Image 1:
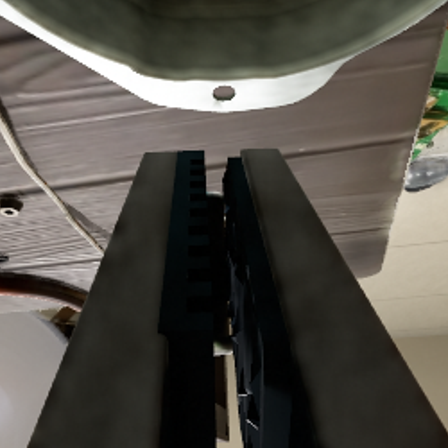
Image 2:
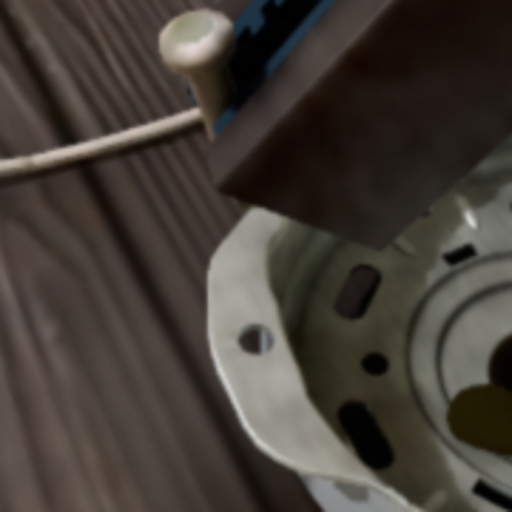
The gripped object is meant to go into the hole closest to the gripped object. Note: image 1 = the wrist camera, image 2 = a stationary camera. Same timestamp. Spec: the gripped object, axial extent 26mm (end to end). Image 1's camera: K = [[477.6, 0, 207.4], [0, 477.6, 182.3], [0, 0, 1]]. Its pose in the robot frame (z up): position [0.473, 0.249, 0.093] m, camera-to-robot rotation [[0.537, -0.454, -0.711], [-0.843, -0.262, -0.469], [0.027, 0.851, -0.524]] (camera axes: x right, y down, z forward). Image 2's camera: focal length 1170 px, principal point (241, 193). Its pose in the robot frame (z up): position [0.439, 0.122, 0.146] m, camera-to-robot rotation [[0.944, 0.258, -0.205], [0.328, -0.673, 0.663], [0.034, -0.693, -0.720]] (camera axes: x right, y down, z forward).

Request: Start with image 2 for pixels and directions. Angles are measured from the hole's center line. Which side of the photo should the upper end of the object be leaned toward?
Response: The right.
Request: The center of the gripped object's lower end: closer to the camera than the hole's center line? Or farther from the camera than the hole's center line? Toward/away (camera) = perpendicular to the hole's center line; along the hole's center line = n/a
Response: Farther
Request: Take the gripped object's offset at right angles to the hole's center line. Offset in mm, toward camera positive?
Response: -3 mm
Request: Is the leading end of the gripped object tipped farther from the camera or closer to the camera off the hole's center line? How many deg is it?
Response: Farther, 5°
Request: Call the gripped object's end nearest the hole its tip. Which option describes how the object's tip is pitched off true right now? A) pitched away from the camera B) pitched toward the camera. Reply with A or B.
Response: A
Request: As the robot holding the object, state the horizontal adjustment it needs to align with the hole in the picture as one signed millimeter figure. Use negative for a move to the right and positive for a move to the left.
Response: -2 mm
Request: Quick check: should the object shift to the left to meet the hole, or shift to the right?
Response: It should shift to the right.
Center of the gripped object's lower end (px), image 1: (211, 193)
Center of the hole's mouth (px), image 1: (224, 93)
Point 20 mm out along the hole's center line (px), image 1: (229, 180)
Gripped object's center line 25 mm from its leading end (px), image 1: (217, 346)
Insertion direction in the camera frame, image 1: [-0.03, -0.85, 0.52]
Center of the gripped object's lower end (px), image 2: (252, 198)
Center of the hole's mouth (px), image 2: (256, 339)
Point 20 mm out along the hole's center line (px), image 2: (264, 230)
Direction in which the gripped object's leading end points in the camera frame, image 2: [0.23, 0.62, 0.75]
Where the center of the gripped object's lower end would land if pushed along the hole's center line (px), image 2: (245, 320)
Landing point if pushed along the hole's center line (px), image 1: (208, 96)
